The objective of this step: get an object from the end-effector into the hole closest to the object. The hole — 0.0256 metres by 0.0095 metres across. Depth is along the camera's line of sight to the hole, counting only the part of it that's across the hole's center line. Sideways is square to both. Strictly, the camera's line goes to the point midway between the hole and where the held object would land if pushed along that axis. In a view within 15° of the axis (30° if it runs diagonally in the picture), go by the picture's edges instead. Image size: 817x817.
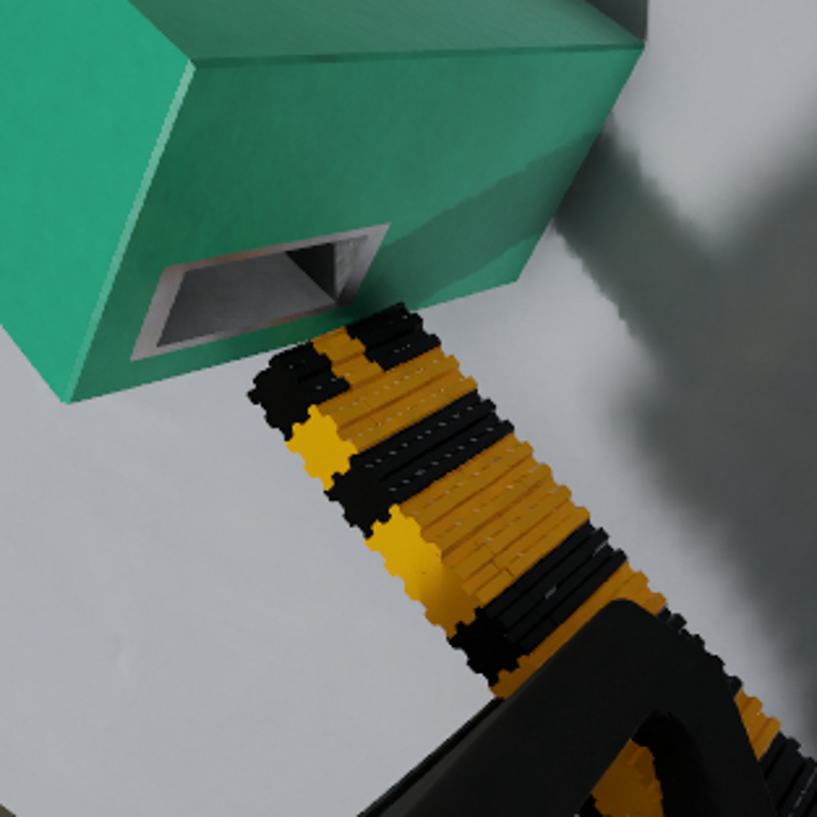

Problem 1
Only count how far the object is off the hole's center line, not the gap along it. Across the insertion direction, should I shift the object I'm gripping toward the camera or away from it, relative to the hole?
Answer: I should shift it toward the camera.
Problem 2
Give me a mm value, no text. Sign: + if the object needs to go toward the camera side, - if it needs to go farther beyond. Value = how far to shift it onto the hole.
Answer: 13.5
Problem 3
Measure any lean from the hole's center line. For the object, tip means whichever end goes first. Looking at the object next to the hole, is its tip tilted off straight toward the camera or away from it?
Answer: Its tip is tilted off toward the camera.
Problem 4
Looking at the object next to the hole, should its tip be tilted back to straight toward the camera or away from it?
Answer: Its tip should be tilted back away from the camera.
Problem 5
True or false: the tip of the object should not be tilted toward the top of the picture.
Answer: True
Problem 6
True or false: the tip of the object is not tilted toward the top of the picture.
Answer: False
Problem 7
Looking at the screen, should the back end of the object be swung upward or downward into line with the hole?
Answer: upward
